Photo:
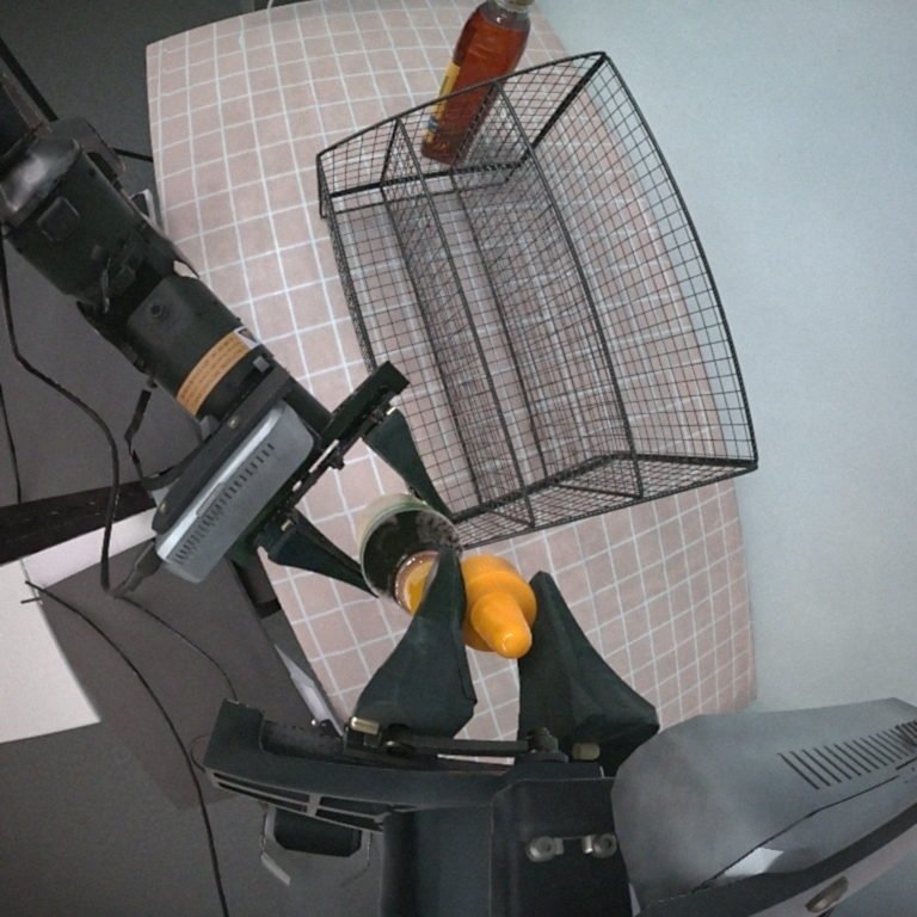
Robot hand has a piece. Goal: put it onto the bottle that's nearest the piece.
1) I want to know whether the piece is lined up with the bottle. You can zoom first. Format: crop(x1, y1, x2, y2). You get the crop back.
crop(390, 470, 650, 730)
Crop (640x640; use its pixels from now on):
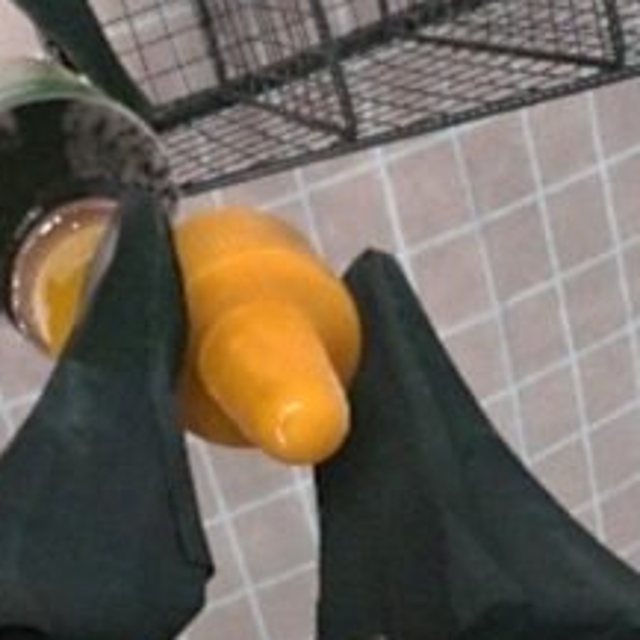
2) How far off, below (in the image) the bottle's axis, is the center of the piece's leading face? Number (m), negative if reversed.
-0.0056
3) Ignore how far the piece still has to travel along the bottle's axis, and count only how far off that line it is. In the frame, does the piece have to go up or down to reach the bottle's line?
It has to go down in the frame.
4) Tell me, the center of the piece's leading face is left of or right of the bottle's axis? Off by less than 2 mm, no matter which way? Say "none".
right
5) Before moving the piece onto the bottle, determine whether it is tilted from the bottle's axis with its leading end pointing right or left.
right
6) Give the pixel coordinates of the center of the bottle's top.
(126, 324)
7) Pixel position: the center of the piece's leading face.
(229, 307)
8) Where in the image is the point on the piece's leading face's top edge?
(230, 207)
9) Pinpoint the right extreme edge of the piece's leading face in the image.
(330, 301)
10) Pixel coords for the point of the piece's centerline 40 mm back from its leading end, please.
(294, 415)
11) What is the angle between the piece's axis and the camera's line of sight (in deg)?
22°
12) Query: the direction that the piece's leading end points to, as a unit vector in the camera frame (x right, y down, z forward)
[-0.14, -0.04, 0.99]
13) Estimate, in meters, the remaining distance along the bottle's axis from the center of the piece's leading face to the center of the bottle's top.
0.0124 m
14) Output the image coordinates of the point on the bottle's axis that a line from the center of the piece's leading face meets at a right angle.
(145, 350)
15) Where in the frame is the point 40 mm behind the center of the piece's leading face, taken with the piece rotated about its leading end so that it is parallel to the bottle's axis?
(330, 406)
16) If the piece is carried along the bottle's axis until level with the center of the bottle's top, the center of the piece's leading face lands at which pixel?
(205, 284)
